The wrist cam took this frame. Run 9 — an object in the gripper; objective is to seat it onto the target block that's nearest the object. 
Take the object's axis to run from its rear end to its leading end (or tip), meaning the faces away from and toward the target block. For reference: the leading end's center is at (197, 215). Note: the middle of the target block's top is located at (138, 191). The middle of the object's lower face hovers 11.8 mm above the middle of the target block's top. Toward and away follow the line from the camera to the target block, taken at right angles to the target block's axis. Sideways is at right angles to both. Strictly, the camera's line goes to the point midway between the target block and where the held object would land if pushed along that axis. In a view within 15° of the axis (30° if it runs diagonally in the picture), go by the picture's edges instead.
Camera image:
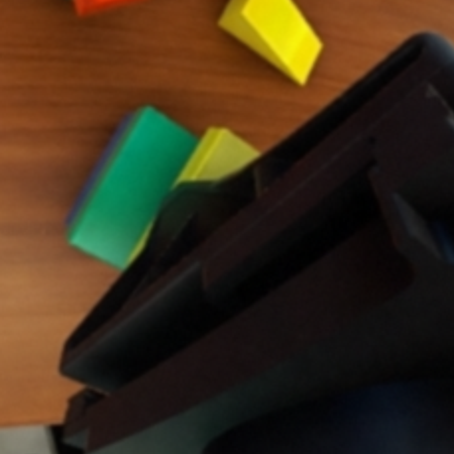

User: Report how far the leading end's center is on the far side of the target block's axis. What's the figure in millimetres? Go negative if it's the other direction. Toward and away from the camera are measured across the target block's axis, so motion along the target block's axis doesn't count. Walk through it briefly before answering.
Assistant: Leading end at (197, 215), target block at (138, 191)
Gap along the axis ≈ 11.8 mm
Pushed straight on, it lands at (185, 210)
Its miss has a component of 50.6 px to the far side
Scale that way ≈ 2.4 px/mm
Offset = 50.6 / 2.4 = 21.1 mm
So: 21.1

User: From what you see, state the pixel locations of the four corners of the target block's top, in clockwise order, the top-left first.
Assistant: (147, 103), (206, 142), (131, 275), (67, 243)

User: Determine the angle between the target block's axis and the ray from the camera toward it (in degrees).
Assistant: 17

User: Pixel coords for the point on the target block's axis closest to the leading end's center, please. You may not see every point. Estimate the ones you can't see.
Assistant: (147, 194)
